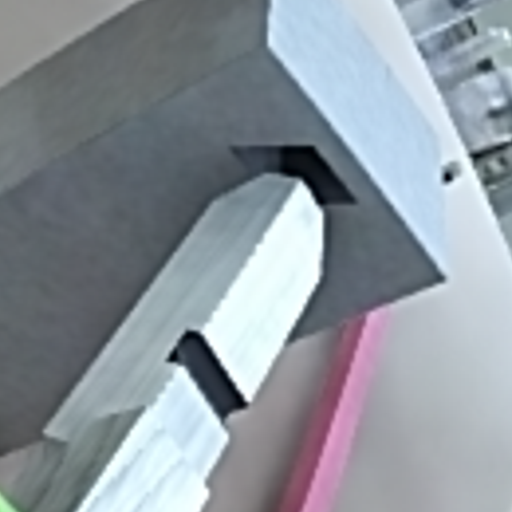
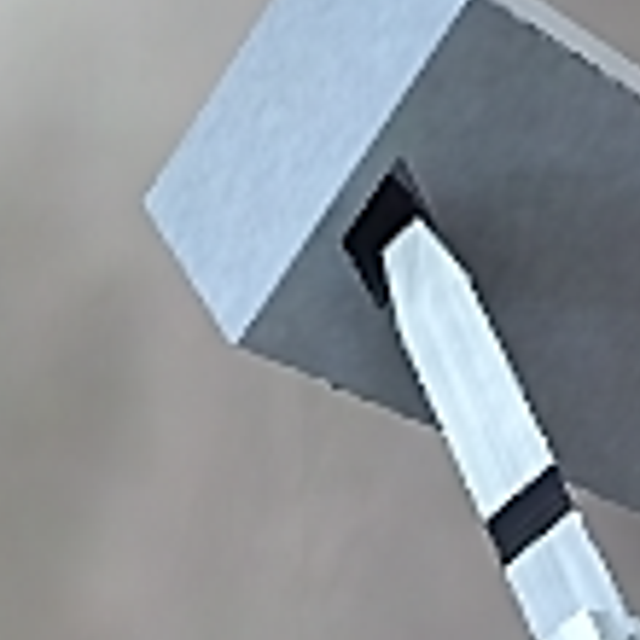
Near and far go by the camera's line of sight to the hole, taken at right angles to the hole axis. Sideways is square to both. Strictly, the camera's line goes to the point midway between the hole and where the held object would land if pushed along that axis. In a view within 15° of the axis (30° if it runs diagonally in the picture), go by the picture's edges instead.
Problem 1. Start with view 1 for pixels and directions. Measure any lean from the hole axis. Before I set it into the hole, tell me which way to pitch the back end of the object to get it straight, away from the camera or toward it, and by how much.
Away from the camera by 7.5°
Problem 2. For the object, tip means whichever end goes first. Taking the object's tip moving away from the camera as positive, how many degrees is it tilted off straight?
7.5°
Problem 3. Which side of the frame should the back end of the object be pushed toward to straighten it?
Right
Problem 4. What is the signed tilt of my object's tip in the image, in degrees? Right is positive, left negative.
16.5°
